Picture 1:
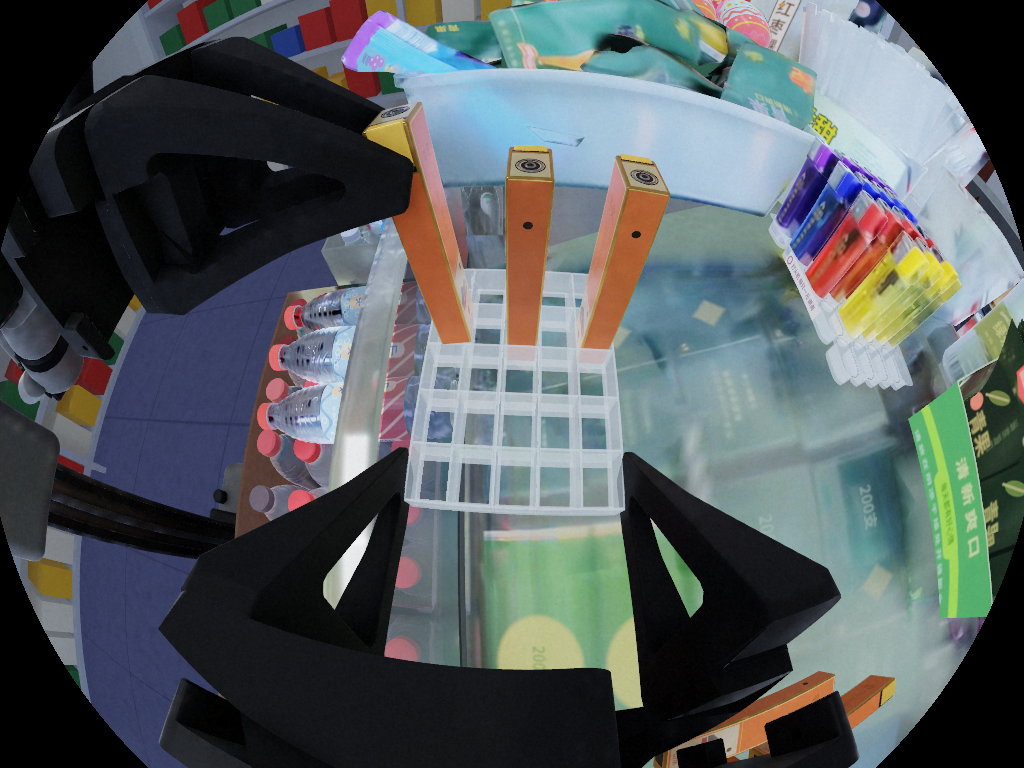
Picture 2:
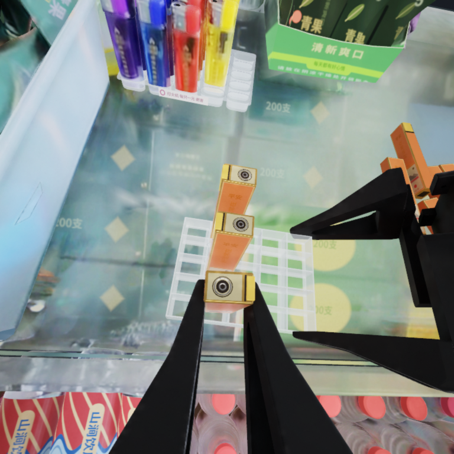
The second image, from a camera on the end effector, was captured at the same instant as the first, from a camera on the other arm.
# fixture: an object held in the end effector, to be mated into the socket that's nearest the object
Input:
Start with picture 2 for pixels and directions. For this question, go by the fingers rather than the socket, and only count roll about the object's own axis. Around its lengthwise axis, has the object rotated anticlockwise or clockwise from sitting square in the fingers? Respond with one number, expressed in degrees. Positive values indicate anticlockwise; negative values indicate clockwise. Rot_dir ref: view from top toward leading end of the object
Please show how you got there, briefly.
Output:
Across its leading end, its midline runs from [205, 302] to [232, 304]
Square in the fingers, that would run from [205, 303] to [232, 304]
So it's rolled about 1° clockwise
Answer: -1
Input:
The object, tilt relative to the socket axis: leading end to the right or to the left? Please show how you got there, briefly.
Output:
Leading end at [218, 303]
50 mm back along its center line: [223, 295]
If it were straight, that would be at [230, 285]
The difference has a component of 6.8 px to the left
At about 2.12 px/mm, that's 6.8 / 2.12 = 3.2 mm
Its top leans asin(3.2 / 50) = 4° that way, so its leading end points to the right
Answer: Right
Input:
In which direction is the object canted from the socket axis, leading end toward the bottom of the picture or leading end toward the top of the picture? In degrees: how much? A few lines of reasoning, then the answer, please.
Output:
Leading end at [218, 303]
50 mm back along its center line: [223, 295]
If it were straight, that would be at [230, 285]
The difference has a component of 10.0 px toward the bottom of the picture
At about 2.15 px/mm, that's 10.0 / 2.15 = 4.7 mm
Its top leans asin(4.7 / 50) = 5° that way, so its leading end points toward the top of the picture
Answer: 5° up
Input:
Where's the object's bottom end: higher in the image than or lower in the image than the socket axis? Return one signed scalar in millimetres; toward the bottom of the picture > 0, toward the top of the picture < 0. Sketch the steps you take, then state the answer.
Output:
Leading end at [218, 303], socket at [214, 309]
Gap along the axis ≈ 1.5 mm
Pushed straight in, it lands at [218, 304]
Its miss has a component of 5.9 px toward the top of the picture
Scale that way ≈ 1.61 px/mm
Offset = 5.9 / 1.61 = 3.7 mm
Answer: -3.7
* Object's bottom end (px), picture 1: [458, 325]
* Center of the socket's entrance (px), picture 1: [449, 322]
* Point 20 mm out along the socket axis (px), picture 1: [441, 288]
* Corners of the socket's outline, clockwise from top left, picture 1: [436, 303], [468, 304], [463, 342], [429, 341]
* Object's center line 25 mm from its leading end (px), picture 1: [442, 277]
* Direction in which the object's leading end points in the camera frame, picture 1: [0.09, 0.50, 0.86]
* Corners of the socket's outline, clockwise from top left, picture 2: [201, 297], [229, 301], [227, 322], [198, 318]
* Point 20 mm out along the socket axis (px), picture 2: [217, 304]
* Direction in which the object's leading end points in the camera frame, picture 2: [-0.07, 0.35, 0.94]
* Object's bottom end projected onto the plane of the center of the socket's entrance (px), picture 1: [458, 327]
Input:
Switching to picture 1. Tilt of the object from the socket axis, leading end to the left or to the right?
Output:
Right
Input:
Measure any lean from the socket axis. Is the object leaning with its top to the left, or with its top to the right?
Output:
Top to the left
